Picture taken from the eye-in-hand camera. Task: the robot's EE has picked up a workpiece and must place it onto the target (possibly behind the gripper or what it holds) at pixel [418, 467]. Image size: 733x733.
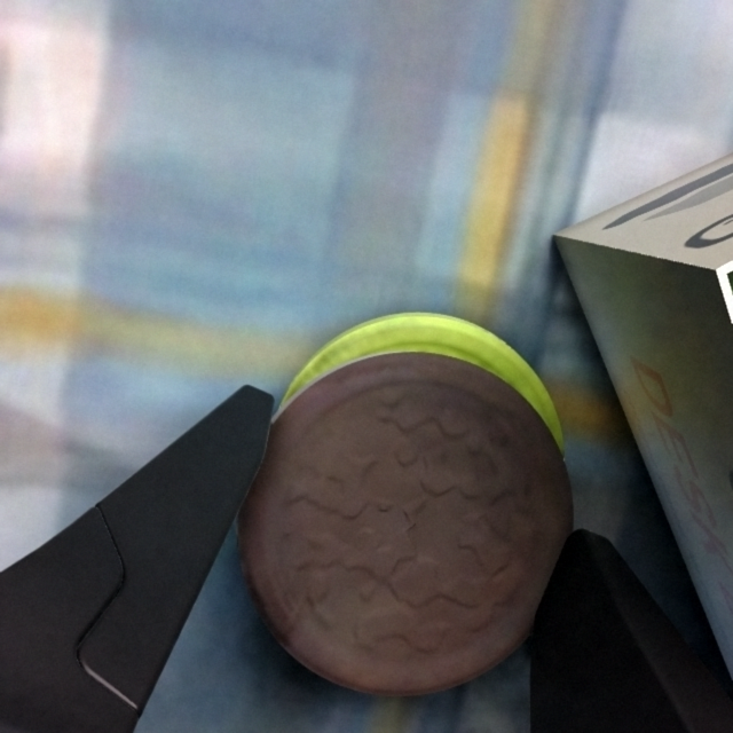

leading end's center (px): (401, 515)
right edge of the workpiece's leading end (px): (553, 479)
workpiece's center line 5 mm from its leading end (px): (411, 523)
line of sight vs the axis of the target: 20 degrees
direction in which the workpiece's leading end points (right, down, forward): [-0.19, -0.03, 0.98]
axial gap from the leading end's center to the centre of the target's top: 10.7 mm
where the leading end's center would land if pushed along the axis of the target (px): (397, 487)

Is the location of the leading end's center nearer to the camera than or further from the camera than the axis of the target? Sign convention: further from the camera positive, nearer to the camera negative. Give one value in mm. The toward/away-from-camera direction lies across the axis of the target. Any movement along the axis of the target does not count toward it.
2.4

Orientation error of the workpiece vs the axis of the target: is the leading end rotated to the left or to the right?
left

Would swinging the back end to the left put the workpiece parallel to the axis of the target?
yes

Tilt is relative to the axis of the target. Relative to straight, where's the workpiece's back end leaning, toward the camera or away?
It's leaning toward the camera.
